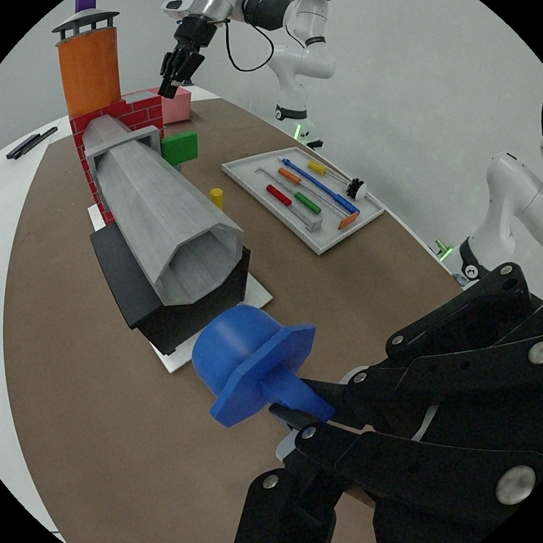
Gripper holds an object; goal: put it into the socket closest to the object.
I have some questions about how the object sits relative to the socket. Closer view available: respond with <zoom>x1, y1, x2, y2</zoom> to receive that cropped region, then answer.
<zoom>60, 180, 370, 490</zoom>
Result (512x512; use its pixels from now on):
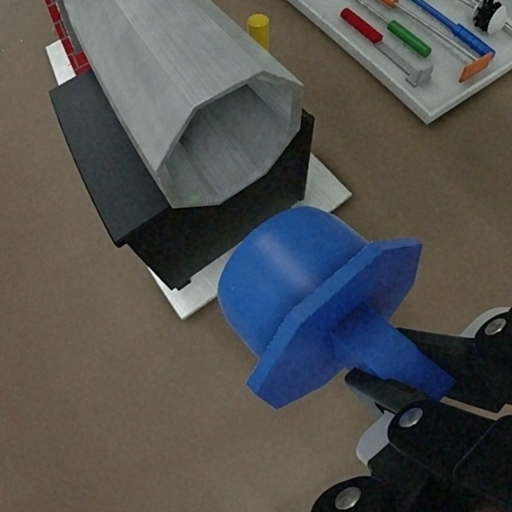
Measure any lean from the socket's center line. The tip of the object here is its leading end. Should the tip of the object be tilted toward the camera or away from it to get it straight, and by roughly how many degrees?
Toward the camera, 14.5°
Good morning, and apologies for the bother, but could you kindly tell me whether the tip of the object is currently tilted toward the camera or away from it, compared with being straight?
Away
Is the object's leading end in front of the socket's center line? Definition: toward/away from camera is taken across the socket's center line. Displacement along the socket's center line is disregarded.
no
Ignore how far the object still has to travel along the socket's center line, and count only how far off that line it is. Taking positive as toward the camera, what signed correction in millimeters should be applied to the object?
+9.0 mm
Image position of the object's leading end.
(276, 263)
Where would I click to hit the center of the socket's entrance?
(237, 147)
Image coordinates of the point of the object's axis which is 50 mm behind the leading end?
(393, 371)
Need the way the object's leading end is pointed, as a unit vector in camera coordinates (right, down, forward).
[-0.70, -0.47, 0.53]
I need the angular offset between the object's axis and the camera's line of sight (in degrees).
60.5 deg
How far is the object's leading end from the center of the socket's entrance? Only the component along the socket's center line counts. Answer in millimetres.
37.4 mm
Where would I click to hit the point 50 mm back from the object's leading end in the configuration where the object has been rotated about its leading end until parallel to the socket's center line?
(384, 379)
